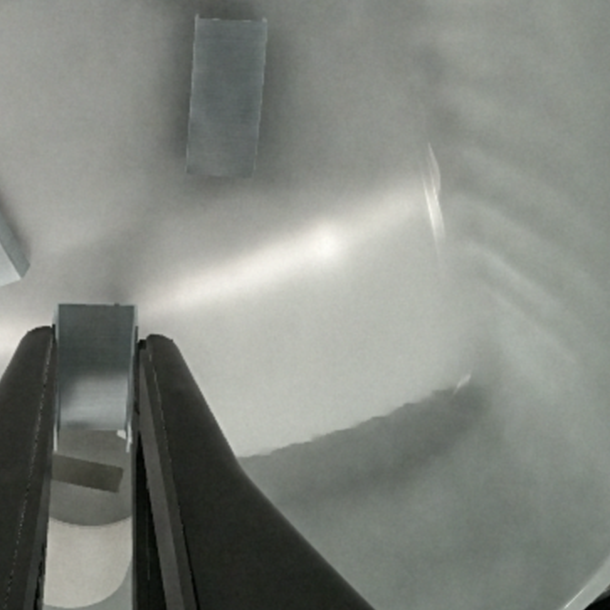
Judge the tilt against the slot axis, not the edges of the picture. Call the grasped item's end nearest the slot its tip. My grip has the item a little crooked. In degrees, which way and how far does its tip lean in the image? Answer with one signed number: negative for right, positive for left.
-6°
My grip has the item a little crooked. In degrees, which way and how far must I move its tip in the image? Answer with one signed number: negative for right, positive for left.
6°
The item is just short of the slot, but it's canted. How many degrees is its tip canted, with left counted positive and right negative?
-6°
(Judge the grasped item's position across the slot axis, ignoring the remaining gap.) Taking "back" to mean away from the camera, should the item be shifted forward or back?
forward
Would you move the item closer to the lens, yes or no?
Yes
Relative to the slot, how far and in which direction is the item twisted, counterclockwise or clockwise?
It's twisted 9° counterclockwise.
